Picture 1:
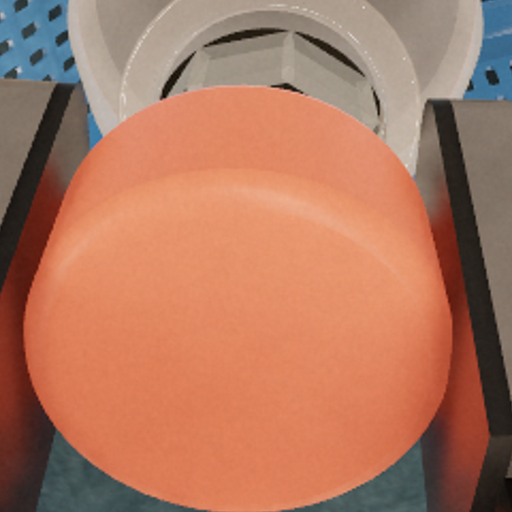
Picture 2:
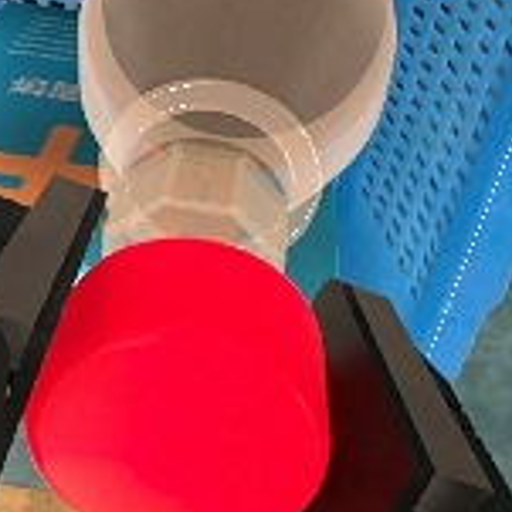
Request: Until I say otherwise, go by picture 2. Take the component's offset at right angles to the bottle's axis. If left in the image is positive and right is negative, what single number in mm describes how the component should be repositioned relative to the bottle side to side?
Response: +1.5 mm
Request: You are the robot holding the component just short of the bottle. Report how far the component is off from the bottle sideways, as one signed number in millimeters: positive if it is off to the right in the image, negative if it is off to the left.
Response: +1.5 mm
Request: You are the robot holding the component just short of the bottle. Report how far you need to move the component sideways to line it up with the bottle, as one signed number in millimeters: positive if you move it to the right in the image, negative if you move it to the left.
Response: -1.5 mm
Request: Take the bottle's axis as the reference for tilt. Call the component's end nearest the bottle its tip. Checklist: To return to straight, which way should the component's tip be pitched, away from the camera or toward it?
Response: The tip should be pitched 6° toward the camera.
